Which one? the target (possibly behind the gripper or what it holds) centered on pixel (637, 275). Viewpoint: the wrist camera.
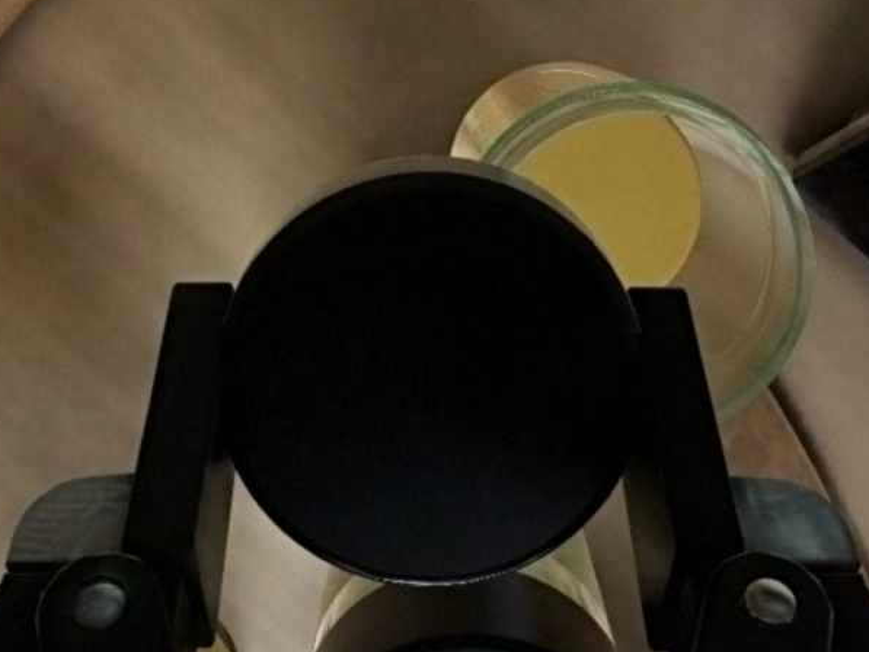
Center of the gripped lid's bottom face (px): [430, 356]
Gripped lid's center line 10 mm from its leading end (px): [430, 380]
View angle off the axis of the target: 15°
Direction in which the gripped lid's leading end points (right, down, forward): [0.00, -0.15, 0.99]
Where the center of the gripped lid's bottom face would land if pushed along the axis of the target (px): [430, 346]
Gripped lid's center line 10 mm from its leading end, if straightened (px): [429, 379]
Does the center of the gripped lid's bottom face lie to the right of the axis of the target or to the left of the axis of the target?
Left
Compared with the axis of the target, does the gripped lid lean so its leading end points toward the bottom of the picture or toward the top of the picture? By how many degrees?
1° up
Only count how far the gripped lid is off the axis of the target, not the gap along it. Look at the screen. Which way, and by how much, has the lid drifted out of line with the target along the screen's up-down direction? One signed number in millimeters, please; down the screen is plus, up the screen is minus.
+9.5 mm
